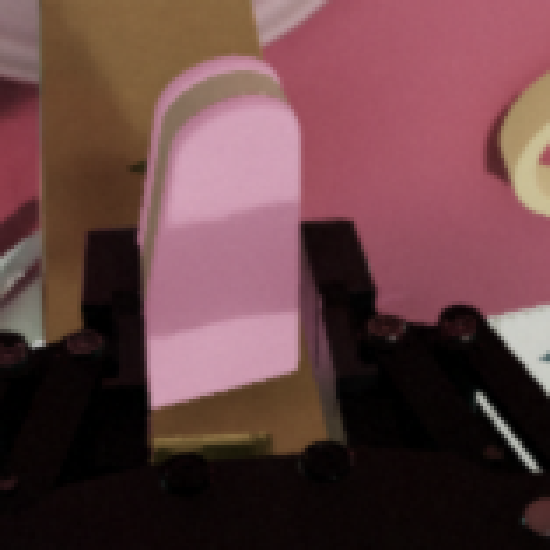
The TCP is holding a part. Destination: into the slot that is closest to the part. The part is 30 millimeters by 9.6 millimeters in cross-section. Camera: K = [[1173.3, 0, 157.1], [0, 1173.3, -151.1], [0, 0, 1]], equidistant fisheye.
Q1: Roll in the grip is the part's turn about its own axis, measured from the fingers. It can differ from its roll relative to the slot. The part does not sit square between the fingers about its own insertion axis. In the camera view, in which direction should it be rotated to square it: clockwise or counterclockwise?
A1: Clockwise

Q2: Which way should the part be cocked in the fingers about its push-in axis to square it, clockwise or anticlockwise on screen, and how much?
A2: clockwise, 13°

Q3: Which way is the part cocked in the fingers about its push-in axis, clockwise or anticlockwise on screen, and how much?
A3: anticlockwise, 13°

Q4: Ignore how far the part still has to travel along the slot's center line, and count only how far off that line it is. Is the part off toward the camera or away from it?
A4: away

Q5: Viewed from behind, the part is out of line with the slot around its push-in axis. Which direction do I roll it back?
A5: Clockwise

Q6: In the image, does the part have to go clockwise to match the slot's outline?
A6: Yes.

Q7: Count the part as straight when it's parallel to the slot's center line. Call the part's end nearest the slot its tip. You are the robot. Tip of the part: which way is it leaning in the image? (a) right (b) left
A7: a

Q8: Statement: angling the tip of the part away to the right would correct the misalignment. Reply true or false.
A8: false

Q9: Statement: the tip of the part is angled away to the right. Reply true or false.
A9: true

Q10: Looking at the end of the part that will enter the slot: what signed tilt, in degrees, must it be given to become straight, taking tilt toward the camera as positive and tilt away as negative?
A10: 3°

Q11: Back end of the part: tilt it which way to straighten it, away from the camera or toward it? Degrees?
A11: Away from the camera, 3°

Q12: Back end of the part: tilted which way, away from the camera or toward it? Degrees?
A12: Toward the camera, 3°
